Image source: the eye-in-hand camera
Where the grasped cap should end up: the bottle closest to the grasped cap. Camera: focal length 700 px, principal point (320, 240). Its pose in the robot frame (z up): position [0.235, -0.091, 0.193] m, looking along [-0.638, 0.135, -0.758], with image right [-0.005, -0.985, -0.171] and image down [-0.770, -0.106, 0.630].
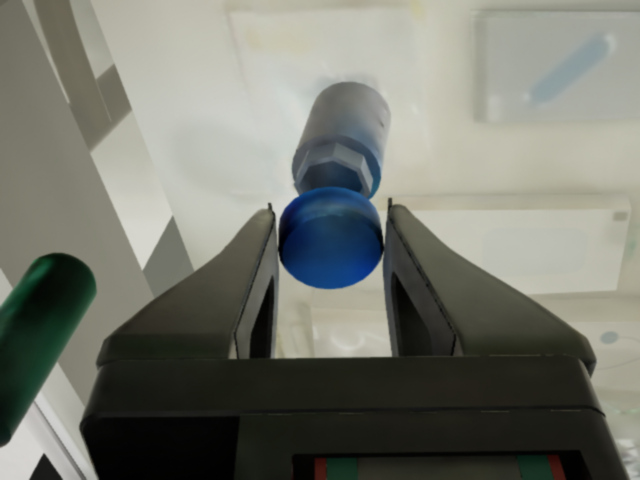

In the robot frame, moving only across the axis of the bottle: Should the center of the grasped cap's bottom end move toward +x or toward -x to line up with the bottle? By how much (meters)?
+x, 0.0018 m

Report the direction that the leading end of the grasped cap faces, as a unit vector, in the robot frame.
[0.01, 0.21, -0.98]

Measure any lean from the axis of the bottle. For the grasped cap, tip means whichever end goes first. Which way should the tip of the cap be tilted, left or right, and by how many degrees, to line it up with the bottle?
Right, 12 degrees

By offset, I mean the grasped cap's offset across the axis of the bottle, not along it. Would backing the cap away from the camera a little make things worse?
Yes

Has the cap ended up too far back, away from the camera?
Yes

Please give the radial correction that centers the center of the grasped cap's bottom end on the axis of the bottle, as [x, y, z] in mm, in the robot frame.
[1.8, 1.7, 0.0]

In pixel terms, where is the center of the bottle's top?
(332, 188)

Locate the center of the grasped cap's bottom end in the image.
(329, 228)

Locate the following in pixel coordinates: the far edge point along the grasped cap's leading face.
(319, 265)

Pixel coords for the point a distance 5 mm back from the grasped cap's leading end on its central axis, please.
(330, 241)

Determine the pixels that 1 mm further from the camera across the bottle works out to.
3.0

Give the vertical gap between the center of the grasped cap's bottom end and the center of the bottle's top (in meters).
0.0146 m

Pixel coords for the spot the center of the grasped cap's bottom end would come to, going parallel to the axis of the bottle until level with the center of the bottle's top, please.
(338, 194)

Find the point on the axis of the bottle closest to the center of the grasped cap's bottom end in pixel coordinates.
(322, 222)
